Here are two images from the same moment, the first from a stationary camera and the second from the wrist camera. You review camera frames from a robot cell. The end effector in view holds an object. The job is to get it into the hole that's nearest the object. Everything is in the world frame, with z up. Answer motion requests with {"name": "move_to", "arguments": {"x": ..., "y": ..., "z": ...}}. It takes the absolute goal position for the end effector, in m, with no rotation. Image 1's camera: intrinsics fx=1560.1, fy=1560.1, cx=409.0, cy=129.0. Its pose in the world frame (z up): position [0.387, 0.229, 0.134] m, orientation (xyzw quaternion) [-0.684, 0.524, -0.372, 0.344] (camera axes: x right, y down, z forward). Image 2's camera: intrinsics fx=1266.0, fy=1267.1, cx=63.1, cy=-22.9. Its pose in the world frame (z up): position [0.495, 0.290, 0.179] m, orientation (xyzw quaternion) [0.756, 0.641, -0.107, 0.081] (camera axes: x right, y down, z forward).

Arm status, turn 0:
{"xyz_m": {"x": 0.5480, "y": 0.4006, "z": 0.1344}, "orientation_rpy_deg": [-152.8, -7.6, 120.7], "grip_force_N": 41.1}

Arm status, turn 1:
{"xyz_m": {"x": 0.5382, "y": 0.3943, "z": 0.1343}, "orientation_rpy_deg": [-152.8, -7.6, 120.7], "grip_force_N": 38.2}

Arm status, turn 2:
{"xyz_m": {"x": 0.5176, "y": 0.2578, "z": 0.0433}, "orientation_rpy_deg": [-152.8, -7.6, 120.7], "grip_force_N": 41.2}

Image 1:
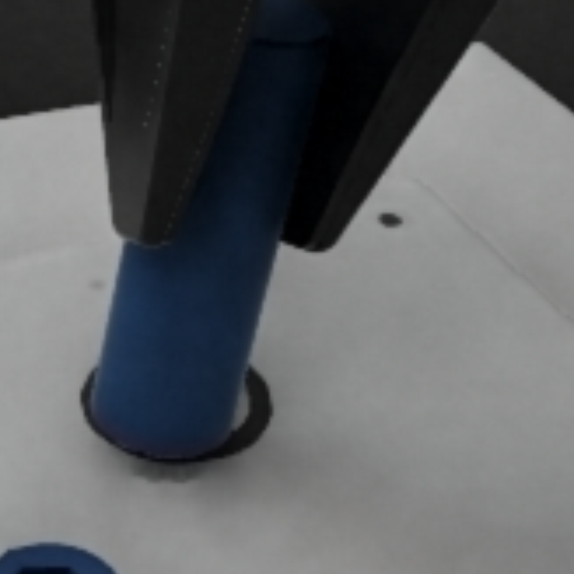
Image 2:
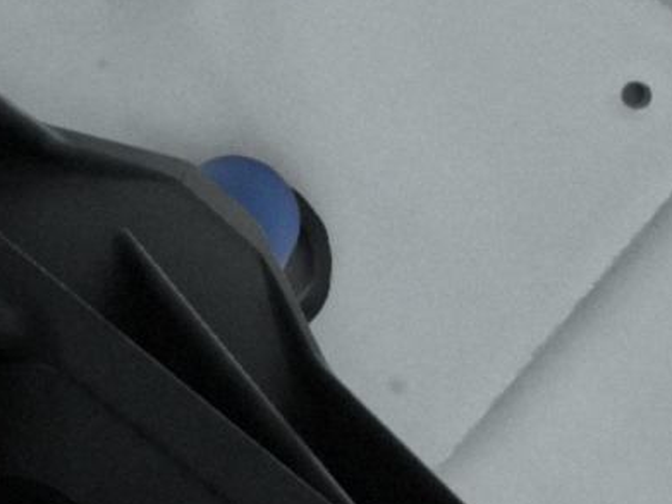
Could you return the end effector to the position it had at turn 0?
{"name": "move_to", "arguments": {"x": 0.5480, "y": 0.4006, "z": 0.1344}}
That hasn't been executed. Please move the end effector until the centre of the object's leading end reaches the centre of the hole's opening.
{"name": "move_to", "arguments": {"x": 0.5235, "y": 0.2577, "z": 0.0413}}
